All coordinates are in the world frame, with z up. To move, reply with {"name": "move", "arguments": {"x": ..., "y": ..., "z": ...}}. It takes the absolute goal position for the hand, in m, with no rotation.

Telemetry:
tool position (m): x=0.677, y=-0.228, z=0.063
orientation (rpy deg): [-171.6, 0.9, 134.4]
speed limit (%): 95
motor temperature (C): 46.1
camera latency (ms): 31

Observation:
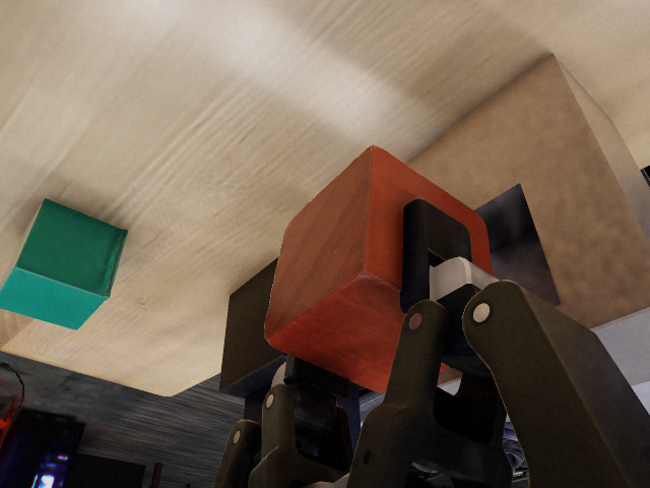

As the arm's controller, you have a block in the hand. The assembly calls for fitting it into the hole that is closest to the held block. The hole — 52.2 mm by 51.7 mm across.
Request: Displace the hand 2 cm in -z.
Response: {"name": "move", "arguments": {"x": 0.677, "y": -0.228, "z": 0.043}}
